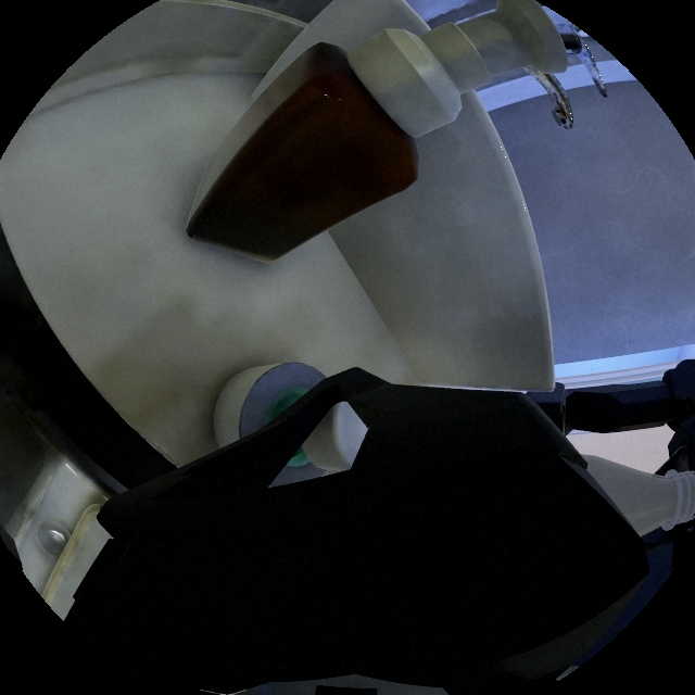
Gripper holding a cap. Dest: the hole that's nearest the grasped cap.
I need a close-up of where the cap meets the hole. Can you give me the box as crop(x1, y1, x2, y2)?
crop(190, 300, 400, 510)
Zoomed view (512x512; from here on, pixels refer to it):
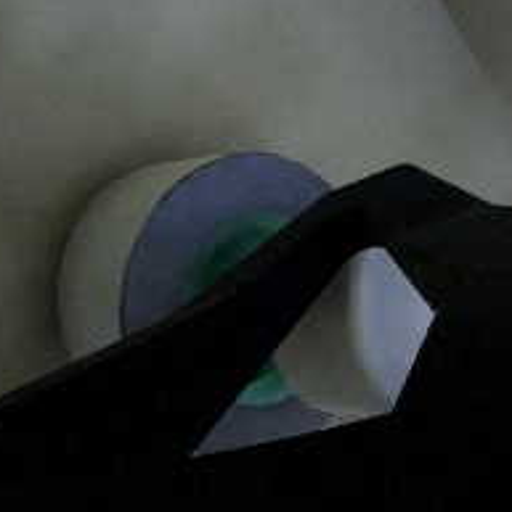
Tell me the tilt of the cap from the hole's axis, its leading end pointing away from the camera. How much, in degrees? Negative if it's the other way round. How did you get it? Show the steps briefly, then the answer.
If it were straight, the cap would be seen about 44° from end-on
It's seen about 51° from end-on
Its rear end leans 51 - 44 = 7° farther from the camera, so its leading end points closer to the camera
So: -7
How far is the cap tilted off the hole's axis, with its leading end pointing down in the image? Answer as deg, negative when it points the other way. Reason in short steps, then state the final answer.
Leading end at x=335, y=313
10 mm back along its center line: x=389, y=309
If it were straight, that would be at x=384, y=319
The difference has a component of 10.9 px up in the image
At about 6.91 px/mm, that's 10.9 / 6.91 = 1.6 mm
Its rear end leans asin(1.6 / 10) = 9° that way, so its leading end points down in the image
So: +9
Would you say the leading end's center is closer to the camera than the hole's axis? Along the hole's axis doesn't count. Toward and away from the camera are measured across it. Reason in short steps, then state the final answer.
Leading end at x=335, y=313, hole at x=266, y=309
Gap along the axis ≈ 25.4 mm
Pushed straight in, it lands at x=238, y=299
Its miss has a component of 29.5 px closer to the camera
Scale that way ≈ 4.36 px/mm
Offset = 29.5 / 4.36 = 6.8 mm
So: Yes
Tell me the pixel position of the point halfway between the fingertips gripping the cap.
x=416, y=272
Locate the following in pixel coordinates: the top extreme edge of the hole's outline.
x=278, y=224
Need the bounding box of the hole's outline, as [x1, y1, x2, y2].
[191, 222, 330, 394]
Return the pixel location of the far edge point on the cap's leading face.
x=392, y=322
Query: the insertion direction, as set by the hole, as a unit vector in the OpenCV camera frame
[-0.74, 0.12, 0.66]
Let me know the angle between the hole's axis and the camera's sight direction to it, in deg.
38
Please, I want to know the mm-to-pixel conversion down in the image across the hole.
5.3
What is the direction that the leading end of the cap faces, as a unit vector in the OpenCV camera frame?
[-0.82, 0.23, 0.52]
